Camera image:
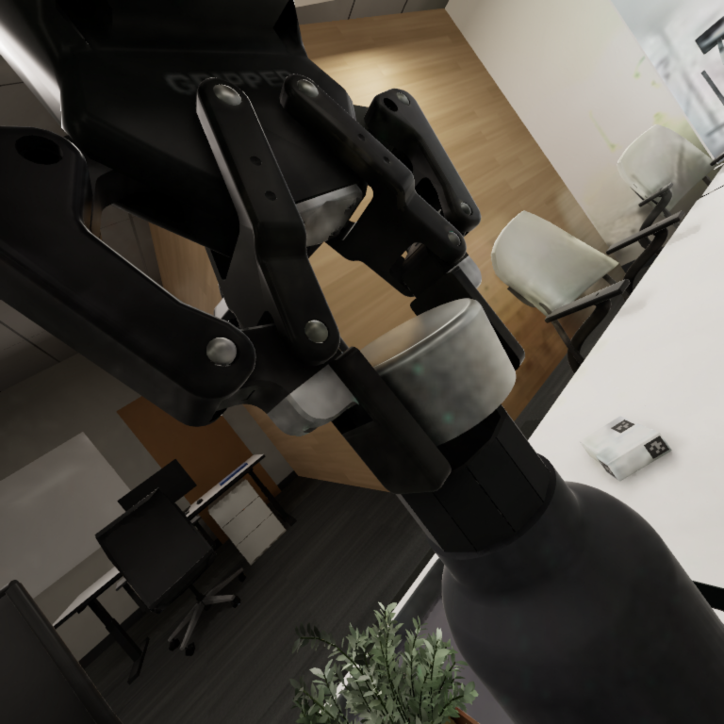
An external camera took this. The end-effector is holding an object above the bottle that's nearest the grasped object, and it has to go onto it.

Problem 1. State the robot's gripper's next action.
Swing the object's upper end 6 degrees to the left and 6 degrees away from the viewer, pivoting on its leading end. Shift the object 5 mm to the left and 3 mm away from the viewer. Then push it straight on.
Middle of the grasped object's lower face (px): [435, 404]
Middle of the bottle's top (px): [443, 442]
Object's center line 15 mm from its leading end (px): [411, 363]
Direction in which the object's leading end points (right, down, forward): [0.51, 0.85, 0.16]
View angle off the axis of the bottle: 69 degrees
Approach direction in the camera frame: [0.60, 0.80, 0.05]
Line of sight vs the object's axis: 69 degrees
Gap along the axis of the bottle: 12 mm
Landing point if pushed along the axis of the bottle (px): [458, 436]
